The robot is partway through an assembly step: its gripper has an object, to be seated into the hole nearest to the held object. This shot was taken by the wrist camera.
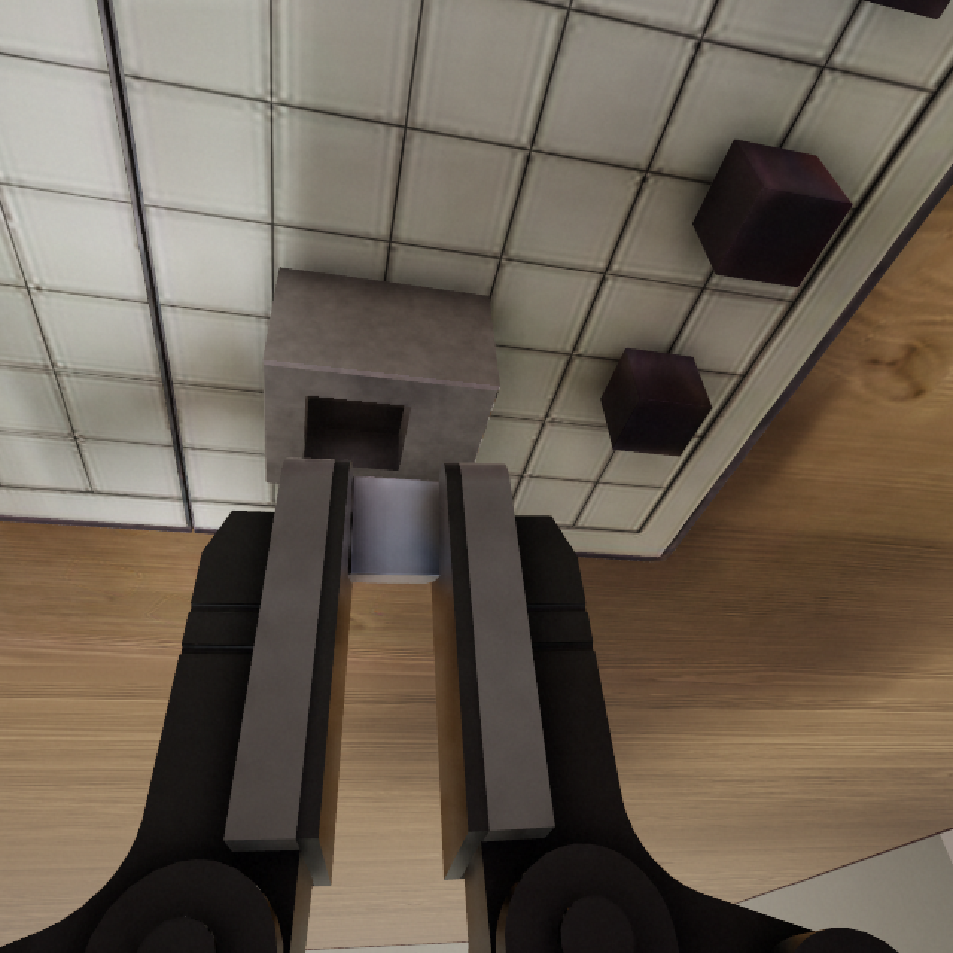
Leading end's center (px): (393, 488)
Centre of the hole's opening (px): (355, 435)
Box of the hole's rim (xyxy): [302, 395, 411, 470]
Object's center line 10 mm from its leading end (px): (391, 573)
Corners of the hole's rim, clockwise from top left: (305, 395), (411, 406), (398, 470), (302, 462)
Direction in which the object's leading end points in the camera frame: [-0.01, -0.97, 0.23]
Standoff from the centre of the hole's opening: 7.3 mm
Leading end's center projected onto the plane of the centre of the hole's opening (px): (393, 442)

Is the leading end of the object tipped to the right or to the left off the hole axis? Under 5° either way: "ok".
ok

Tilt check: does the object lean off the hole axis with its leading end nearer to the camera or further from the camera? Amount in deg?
Nearer, 26°

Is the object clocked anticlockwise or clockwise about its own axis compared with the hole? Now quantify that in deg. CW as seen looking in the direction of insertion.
Clockwise, 6°

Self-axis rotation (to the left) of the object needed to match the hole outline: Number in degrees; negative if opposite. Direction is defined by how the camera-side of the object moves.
6

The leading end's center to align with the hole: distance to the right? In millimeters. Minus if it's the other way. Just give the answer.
-4.7

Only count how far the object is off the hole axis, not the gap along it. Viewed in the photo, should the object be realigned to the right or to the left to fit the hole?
Left

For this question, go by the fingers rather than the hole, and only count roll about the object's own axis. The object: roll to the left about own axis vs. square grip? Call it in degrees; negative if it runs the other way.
-11

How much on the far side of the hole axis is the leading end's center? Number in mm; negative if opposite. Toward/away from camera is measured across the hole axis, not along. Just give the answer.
1.1

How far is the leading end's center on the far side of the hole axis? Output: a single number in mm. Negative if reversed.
1.1

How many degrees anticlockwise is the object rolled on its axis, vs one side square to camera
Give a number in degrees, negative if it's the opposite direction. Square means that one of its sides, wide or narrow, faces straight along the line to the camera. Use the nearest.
-12
